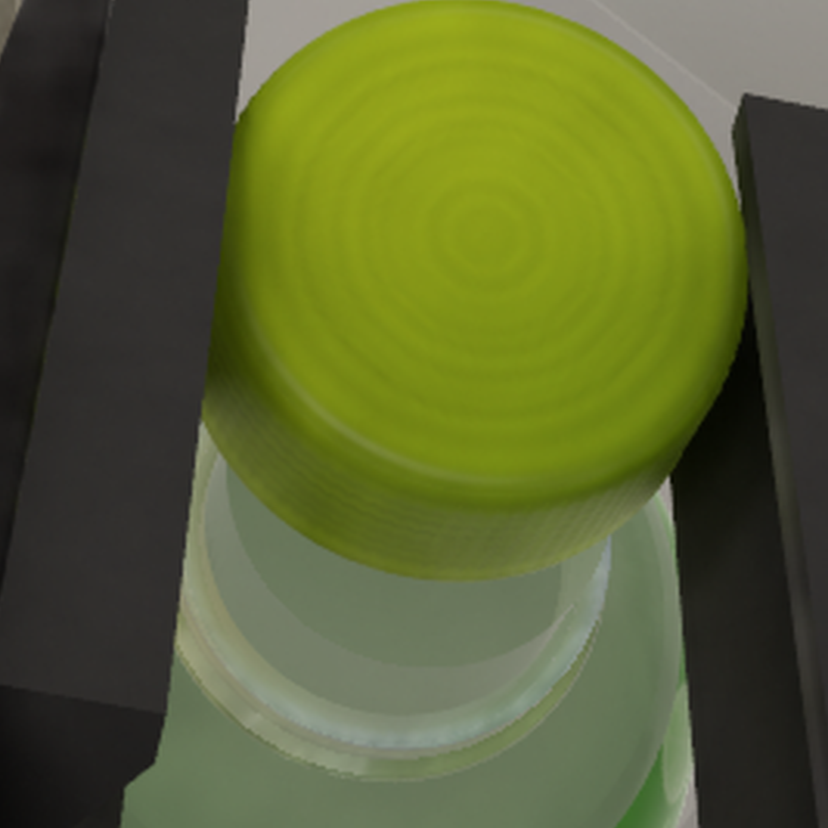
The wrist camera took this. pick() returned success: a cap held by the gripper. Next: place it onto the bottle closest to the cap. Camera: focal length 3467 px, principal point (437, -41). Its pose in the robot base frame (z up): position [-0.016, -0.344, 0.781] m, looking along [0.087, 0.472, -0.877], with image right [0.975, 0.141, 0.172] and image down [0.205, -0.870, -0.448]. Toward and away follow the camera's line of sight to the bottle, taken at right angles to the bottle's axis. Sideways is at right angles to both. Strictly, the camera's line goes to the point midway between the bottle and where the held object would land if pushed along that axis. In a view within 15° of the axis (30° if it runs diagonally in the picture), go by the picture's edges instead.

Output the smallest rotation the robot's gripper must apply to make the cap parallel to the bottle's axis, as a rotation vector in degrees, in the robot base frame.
[0, 0, 0]
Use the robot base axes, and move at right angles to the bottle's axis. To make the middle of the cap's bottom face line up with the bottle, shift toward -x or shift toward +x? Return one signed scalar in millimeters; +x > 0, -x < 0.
+3.8
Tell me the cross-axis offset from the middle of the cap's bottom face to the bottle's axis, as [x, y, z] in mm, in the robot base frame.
[3.8, 2.1, 0.0]
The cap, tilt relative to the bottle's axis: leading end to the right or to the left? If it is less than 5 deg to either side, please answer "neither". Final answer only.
neither
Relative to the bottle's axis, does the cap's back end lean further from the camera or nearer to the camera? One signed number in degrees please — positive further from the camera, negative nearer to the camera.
0
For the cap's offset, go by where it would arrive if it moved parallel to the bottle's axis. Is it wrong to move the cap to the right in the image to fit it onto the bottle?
No
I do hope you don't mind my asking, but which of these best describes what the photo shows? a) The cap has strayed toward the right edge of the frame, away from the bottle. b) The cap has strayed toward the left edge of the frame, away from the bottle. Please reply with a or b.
b
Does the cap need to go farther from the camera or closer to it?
Farther from the camera, by 3.1 mm.
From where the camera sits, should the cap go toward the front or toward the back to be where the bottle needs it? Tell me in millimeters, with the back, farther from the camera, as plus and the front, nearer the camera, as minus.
+3.1 mm
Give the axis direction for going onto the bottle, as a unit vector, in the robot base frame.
[0.00, 0.00, -1.00]
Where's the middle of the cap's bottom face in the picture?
(444, 322)
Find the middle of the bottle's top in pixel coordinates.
(422, 474)
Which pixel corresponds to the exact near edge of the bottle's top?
(335, 646)
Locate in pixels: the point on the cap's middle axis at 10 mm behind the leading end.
(476, 255)
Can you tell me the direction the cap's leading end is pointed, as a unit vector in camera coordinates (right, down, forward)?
[-0.17, 0.45, 0.88]
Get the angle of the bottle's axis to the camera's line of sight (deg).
21 deg
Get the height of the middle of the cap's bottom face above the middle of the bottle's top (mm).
31.1 mm
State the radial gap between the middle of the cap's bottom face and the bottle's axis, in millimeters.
4.3 mm
